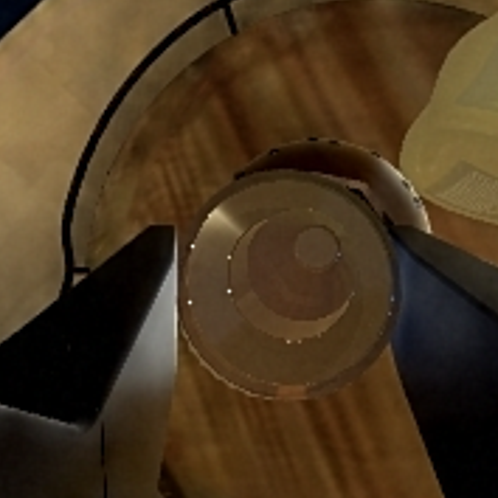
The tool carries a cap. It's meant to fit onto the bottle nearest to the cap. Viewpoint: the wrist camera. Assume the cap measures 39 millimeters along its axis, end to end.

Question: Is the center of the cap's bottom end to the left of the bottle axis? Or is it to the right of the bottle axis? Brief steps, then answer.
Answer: Lower end at [275, 293], bottle at [325, 241]
Gap along the axis ≈ 18.9 mm
Pushed straight on, it lands at [278, 290]
Its miss has a component of 47.8 px to the left
Scale that way ≈ 5.71 px/mm
Offset = 47.8 / 5.71 = 8.4 mm
Answer: Left
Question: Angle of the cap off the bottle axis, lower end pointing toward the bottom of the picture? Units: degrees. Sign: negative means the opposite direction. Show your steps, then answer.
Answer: Lower end at [275, 293]
30 mm back along its center line: [304, 261]
If it were straight, that would be at [269, 299]
The difference has a component of 38.2 px toward the top of the picture
At about 9.09 px/mm, that's 38.2 / 9.09 = 4.2 mm
Its rear end leans asin(4.2 / 30) = 8° that way, so its lower end points toward the bottom of the picture
Answer: 8
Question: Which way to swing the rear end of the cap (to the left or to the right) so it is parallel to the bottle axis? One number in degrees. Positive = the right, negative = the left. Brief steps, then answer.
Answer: Lower end at [275, 293]
30 mm back along its center line: [304, 261]
If it were straight, that would be at [269, 299]
The difference has a component of 36.0 px to the right
At about 9.0 px/mm, that's 36.0 / 9.0 = 4.0 mm
Its rear end leans asin(4.0 / 30) = 8° that way, so its lower end points to the left
Answer: -8
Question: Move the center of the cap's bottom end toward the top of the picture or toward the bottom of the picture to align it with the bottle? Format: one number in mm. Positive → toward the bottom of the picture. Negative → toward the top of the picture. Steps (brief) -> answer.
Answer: Lower end at [275, 293], bottle at [325, 241]
Gap along the axis ≈ 18.9 mm
Pushed straight on, it lands at [278, 290]
Its miss has a component of 49.5 px toward the bottom of the picture
Scale that way ≈ 5.74 px/mm
Offset = 49.5 / 5.74 = 8.6 mm
Answer: -8.6
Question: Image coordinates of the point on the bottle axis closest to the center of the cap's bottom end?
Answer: [330, 235]
